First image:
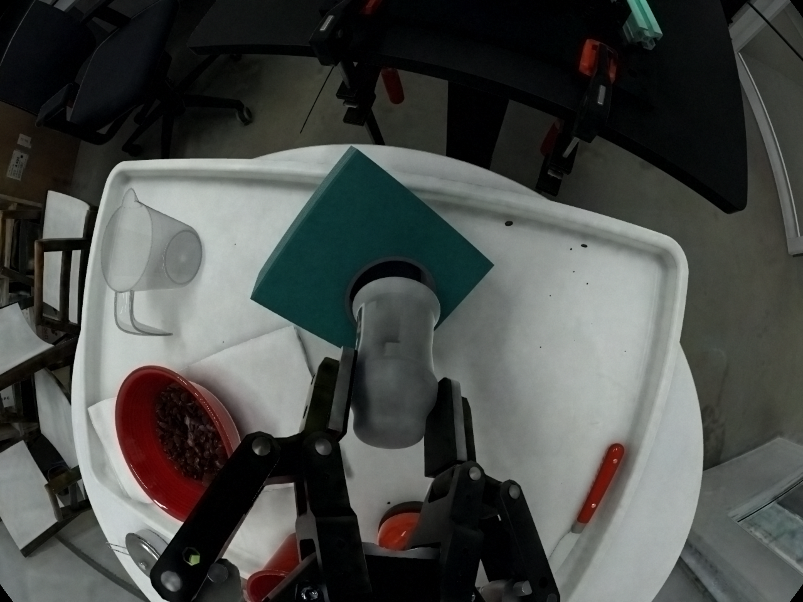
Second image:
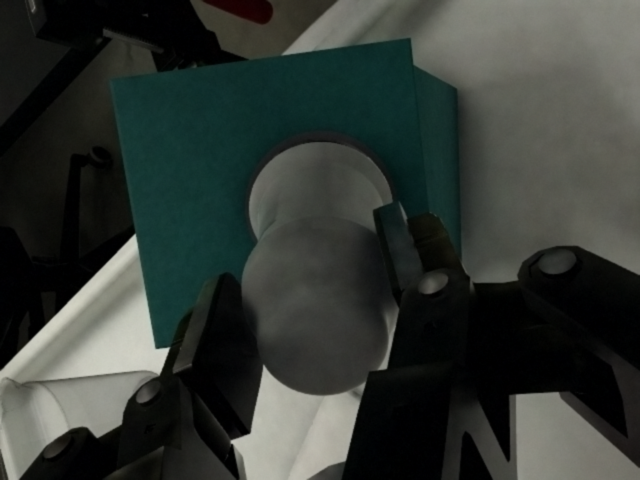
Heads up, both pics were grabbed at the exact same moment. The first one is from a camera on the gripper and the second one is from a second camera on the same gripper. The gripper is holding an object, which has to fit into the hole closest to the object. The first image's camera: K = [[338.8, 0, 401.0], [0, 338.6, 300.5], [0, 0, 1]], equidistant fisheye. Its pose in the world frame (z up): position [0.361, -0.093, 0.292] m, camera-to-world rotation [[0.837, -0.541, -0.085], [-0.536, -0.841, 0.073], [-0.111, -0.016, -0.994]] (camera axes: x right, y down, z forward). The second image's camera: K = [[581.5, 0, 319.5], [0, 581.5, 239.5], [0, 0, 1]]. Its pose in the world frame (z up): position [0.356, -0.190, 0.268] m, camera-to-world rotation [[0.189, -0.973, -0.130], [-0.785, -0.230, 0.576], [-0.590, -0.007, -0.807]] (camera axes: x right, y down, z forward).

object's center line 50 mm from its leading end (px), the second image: [322, 298]
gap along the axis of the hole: 10 mm
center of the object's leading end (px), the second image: [320, 209]
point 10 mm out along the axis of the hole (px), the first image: [395, 309]
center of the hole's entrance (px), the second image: [320, 207]
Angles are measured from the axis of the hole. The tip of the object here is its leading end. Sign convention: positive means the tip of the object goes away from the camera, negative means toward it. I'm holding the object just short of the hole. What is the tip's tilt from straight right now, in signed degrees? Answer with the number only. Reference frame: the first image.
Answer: -9
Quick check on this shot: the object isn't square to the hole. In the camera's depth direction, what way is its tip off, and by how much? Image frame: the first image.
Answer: Toward the camera, 9°
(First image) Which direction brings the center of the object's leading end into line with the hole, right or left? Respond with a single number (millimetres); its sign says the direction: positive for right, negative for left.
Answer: 0
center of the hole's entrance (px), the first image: [391, 300]
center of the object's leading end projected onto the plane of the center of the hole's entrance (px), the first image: [392, 299]
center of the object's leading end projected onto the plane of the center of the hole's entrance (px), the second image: [321, 206]
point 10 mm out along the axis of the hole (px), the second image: [320, 210]
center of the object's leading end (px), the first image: [396, 309]
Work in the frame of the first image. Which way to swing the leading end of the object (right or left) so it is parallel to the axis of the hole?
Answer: left
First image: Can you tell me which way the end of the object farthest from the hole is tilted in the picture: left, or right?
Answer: Left
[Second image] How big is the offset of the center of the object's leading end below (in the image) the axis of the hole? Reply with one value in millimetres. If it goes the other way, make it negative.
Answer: 0
